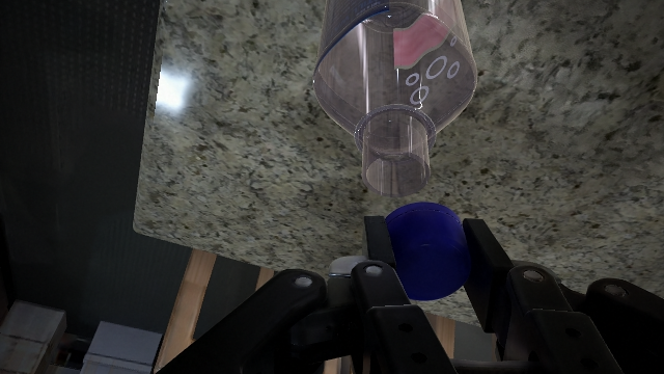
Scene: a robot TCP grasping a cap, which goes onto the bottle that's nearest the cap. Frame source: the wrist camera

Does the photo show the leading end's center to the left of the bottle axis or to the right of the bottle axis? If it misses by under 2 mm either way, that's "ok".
Right

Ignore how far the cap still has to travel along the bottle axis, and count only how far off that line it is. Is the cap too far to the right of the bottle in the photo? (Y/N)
Y

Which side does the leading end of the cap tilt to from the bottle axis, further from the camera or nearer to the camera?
Further

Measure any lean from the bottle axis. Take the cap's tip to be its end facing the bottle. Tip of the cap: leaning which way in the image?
Left

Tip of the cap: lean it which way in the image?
Right

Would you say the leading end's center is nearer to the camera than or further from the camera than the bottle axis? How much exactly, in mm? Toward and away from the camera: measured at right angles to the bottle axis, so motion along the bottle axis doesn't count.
Further, 10 mm

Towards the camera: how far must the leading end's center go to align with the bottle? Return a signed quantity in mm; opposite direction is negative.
+10
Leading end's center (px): (420, 234)
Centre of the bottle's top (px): (395, 175)
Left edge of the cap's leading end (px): (378, 237)
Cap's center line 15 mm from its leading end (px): (425, 264)
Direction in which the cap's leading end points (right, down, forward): [0.02, -0.59, 0.81]
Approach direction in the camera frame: [0.07, -0.75, 0.66]
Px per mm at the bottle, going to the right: 2.7
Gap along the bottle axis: 20 mm
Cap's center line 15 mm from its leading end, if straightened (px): (422, 270)
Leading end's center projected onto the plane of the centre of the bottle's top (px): (417, 192)
